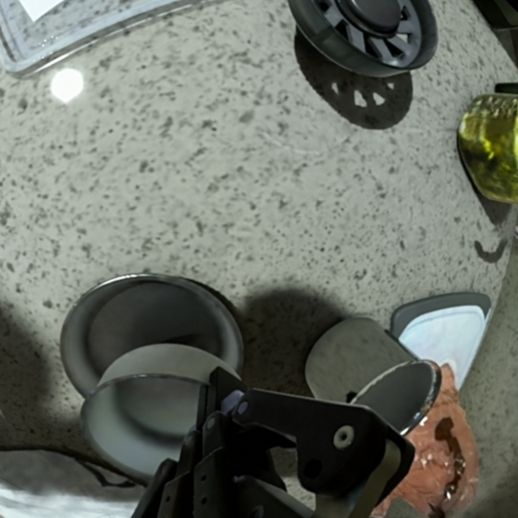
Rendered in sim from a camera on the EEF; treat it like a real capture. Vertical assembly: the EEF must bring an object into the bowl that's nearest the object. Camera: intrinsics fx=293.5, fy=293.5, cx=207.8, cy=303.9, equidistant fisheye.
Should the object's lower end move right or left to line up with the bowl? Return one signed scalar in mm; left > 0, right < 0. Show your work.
Leading end at (175,395), bowl at (149,364)
Gap along the axis ≈ 12.1 mm
Pushed straight in, it lands at (174,384)
Its miss has a component of 25.7 px right
Scale that way ≈ 1.38 px/mm
Offset = 25.7 / 1.38 = 18.6 mm
Answer: +18.6
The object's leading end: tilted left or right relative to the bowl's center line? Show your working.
Leading end at (175,395)
30 mm back along its center line: (170,428)
If it were straight, that would be at (175,427)
The difference has a component of 5.6 px left
At about 1.58 px/mm, that's 5.6 / 1.58 = 3.5 mm
Its tail end leans asin(3.5 / 30) = 7° that way, so its leading end points right
Answer: right
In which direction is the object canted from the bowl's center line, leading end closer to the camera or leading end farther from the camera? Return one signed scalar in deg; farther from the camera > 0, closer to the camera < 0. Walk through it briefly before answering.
If it were straight, the object would be seen about 43° from end-on
It's seen about 45° from end-on
Its tail end leans 45 - 43 = 2° farther from the camera, so its leading end points closer to the camera
Answer: -2
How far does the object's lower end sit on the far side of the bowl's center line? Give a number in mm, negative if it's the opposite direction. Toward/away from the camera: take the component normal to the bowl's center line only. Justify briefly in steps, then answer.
Leading end at (175,395), bowl at (149,364)
Gap along the axis ≈ 12.1 mm
Pushed straight in, it lands at (174,384)
Its miss has a component of 19.3 px farther from the camera
Scale that way ≈ 1.07 px/mm
Offset = 19.3 / 1.07 = 18.0 mm
Answer: +18.0
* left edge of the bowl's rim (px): (64,357)
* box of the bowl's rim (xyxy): [63, 279, 239, 423]
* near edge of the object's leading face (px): (178,343)
